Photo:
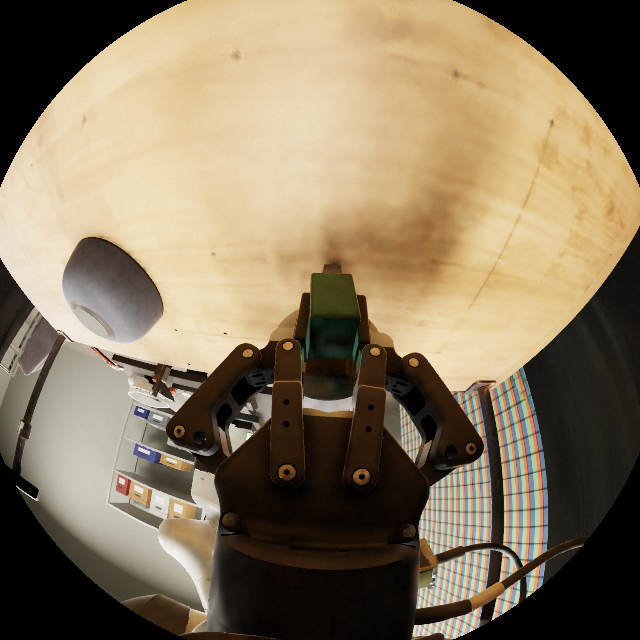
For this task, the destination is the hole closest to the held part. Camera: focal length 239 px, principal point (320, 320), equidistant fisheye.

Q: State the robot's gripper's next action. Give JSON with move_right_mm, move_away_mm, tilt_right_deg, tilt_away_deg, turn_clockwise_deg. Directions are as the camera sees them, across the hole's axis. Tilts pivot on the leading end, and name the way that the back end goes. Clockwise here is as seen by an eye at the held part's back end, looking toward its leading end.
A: {"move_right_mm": -0.8, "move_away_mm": -6.1, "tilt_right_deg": -1, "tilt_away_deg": -5, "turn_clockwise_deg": 5}

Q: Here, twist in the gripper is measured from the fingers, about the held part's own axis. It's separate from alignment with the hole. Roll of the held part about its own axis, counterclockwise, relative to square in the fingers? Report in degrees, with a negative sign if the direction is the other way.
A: 5

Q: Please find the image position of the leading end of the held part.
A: (329, 334)

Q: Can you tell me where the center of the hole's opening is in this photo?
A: (327, 345)

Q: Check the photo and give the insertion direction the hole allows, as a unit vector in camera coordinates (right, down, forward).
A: [-0.01, 0.62, 0.78]

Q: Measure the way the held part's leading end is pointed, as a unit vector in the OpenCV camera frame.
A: [-0.04, 0.69, 0.72]

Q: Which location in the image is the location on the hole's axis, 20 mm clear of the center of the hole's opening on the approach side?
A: (328, 326)

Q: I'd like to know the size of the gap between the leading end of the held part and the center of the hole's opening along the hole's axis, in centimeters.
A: 0.32 cm

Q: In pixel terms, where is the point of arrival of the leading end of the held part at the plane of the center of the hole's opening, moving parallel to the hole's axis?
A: (329, 337)

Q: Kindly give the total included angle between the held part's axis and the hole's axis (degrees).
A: 6 degrees
